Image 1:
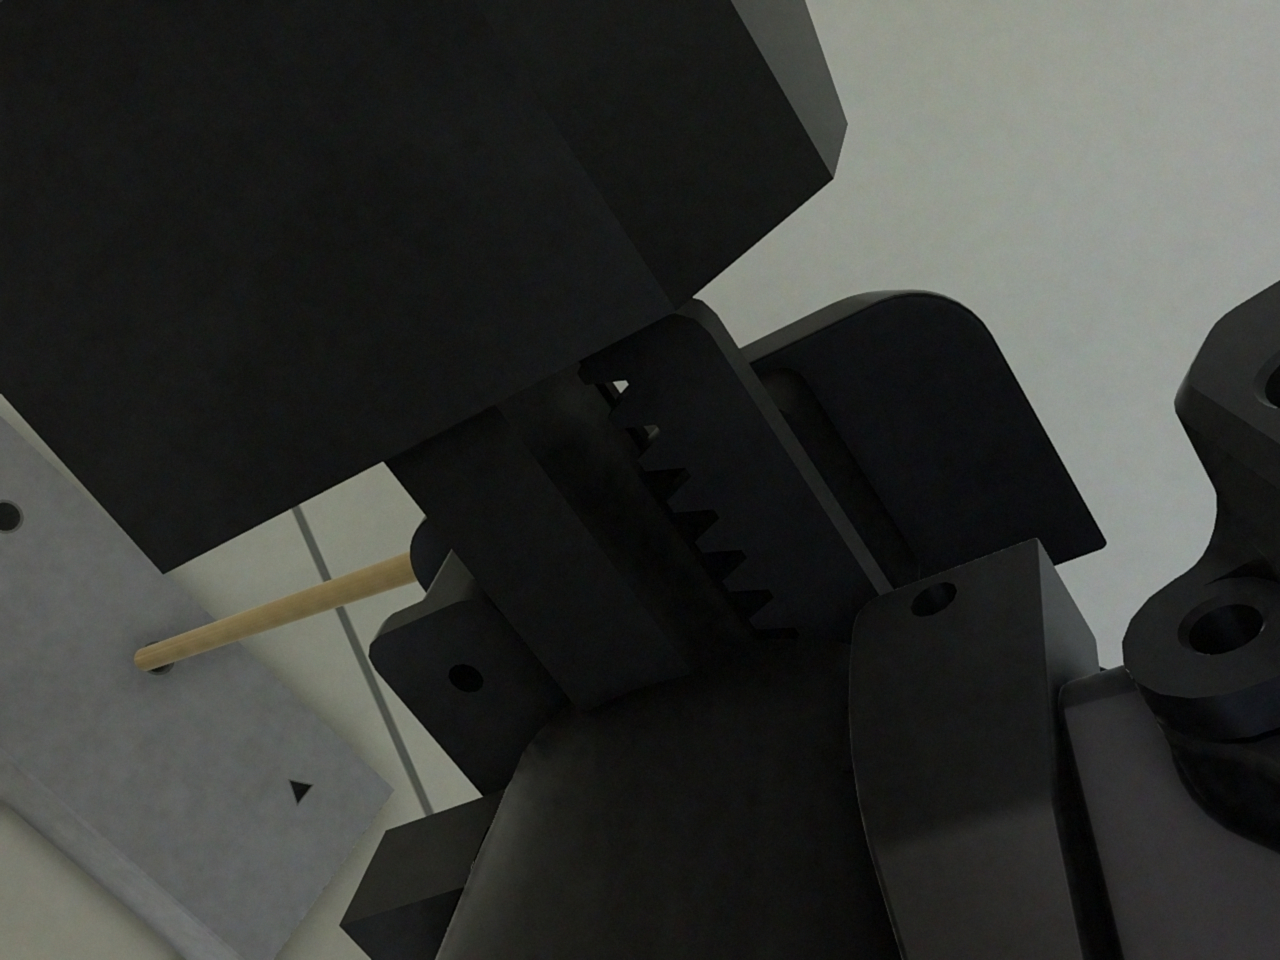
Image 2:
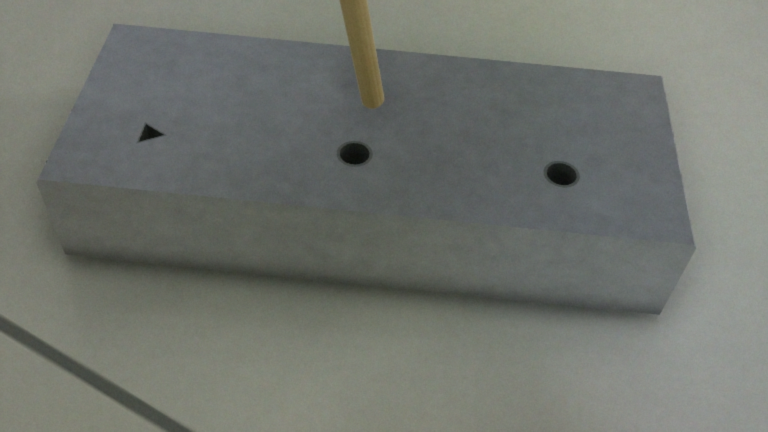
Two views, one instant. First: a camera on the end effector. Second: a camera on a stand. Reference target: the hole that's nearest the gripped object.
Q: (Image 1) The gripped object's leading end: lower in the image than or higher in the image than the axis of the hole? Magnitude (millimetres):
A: Lower, 3.9 mm

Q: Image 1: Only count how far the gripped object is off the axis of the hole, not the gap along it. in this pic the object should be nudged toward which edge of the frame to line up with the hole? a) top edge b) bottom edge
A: a

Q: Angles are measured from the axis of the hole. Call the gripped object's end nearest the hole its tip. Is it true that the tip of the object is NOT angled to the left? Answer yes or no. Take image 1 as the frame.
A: no
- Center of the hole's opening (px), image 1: [157, 658]
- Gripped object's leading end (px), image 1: [142, 660]
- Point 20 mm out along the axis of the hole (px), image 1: [191, 637]
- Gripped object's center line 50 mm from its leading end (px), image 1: [281, 612]
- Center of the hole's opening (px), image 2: [354, 153]
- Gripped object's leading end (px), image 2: [373, 101]
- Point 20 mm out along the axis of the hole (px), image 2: [356, 84]
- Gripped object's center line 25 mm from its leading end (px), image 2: [356, 14]
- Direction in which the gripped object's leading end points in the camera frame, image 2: [0.12, 0.56, 0.82]
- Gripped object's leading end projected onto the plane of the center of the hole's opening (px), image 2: [371, 133]
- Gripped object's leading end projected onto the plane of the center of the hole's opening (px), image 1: [127, 669]
